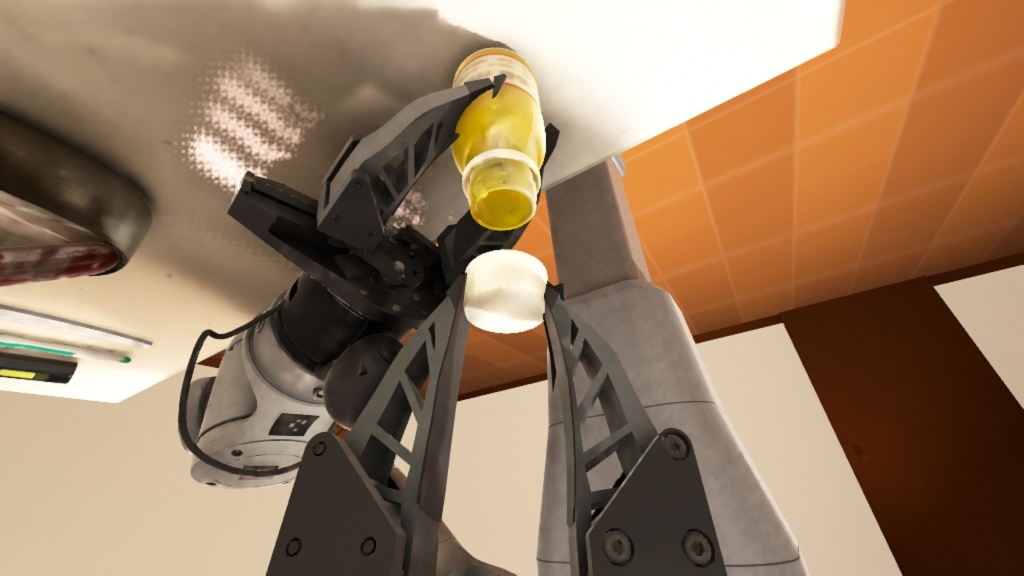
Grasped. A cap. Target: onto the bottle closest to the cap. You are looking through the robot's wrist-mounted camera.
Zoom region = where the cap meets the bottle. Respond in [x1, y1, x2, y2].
[440, 160, 640, 360]
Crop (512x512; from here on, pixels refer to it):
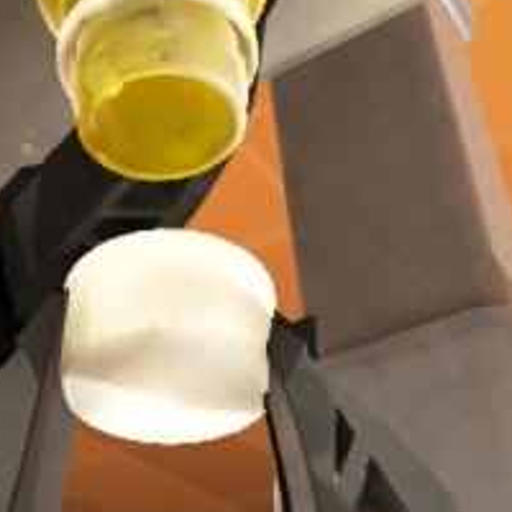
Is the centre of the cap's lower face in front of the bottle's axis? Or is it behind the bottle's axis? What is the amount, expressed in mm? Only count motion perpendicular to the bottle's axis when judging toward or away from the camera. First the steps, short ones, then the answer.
Leading end at [169, 298], bottle at [158, 128]
Gap along the axis ≈ 23.7 mm
Pushed straight on, it lands at [161, 175]
Its miss has a component of 46.8 px away from the viewer
Scale that way ≈ 4.2 px/mm
Offset = 46.8 / 4.2 = 11.1 mm
So: Behind, 11.1 mm
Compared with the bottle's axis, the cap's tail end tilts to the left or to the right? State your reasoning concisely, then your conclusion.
Leading end at [169, 298]
10 mm back along its center line: [168, 353]
If it were straight, that would be at [173, 357]
The difference has a component of 4.6 px to the left
At about 6.94 px/mm, that's 4.6 / 6.94 = 0.7 mm
Its tail end leans asin(0.7 / 10) = 4° that way, so its leading end points to the right
So: Left
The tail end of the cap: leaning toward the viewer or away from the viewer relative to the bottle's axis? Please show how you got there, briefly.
Leading end at [169, 298]
10 mm back along its center line: [168, 353]
If it were straight, that would be at [173, 357]
The difference has a component of 3.8 px toward the viewer
At about 3.29 px/mm, that's 3.8 / 3.29 = 1.2 mm
Its tail end leans asin(1.2 / 10) = 7° that way, so its leading end points away from the viewer
So: Toward
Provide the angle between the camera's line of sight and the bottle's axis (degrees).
48 degrees
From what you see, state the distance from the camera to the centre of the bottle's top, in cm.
14.7 cm
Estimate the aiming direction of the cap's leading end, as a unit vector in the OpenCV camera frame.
[0.00, -0.80, 0.59]
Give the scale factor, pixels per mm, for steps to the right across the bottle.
6.6
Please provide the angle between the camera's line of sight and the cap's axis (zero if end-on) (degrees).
52 degrees
